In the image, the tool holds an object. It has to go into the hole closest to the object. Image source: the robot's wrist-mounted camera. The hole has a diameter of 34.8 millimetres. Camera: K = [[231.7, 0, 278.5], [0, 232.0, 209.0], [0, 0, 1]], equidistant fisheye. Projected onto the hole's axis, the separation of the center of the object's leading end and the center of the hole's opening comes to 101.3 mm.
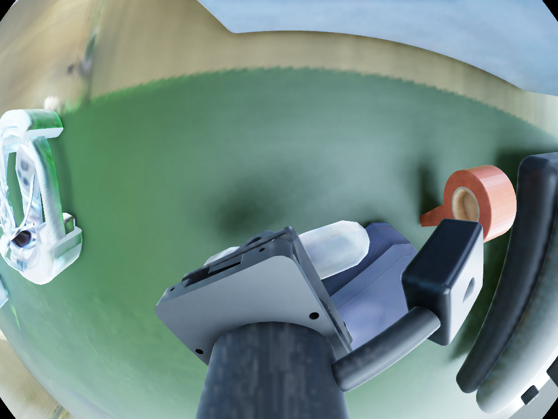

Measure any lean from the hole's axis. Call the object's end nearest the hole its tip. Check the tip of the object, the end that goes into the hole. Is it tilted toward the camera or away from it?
Toward the camera

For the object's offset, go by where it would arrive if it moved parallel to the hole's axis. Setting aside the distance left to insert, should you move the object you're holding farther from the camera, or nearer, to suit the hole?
Farther

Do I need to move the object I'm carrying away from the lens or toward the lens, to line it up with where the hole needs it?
I need to move it away from the lens.

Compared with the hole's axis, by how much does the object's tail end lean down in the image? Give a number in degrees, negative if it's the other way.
+7.6

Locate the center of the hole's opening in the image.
(464, 209)

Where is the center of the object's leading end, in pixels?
(367, 235)

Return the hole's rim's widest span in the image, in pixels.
40 px

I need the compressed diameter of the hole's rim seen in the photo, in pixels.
23 px

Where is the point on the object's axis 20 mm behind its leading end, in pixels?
(342, 245)

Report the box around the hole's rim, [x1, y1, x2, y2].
[453, 189, 477, 228]

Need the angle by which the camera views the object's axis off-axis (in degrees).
83.6°

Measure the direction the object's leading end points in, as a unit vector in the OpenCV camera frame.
[0.91, -0.35, -0.20]

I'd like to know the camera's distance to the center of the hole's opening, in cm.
22.8 cm

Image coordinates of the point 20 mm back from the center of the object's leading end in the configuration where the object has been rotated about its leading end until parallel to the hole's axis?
(341, 241)

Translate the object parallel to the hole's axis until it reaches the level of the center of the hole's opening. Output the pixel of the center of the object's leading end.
(468, 208)
